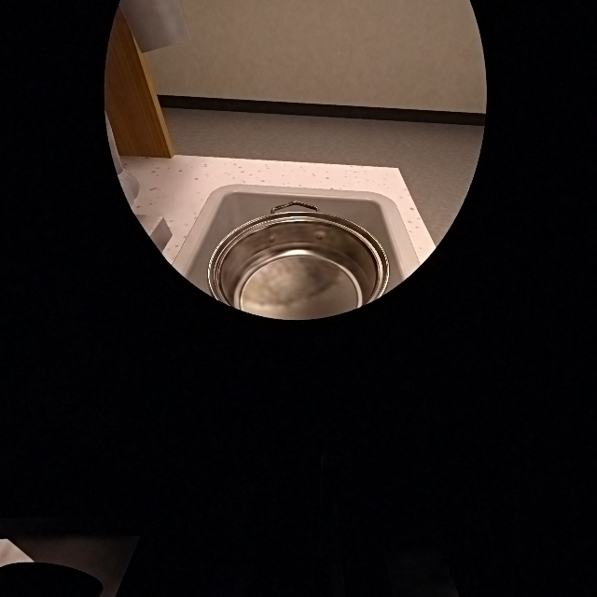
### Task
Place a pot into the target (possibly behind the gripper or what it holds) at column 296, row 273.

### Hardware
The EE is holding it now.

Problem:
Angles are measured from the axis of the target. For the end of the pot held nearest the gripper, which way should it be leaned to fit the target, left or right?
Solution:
right
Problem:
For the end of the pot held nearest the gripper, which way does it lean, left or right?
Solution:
left
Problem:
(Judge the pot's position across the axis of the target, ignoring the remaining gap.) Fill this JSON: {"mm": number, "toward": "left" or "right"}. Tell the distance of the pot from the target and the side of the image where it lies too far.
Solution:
{"mm": 2, "toward": "right"}
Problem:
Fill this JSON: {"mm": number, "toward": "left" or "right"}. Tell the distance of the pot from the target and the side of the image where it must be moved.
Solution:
{"mm": 2, "toward": "left"}
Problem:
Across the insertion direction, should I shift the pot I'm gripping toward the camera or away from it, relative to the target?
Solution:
I should shift it away from the camera.
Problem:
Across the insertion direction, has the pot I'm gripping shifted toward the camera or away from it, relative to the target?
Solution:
It has shifted toward the camera.
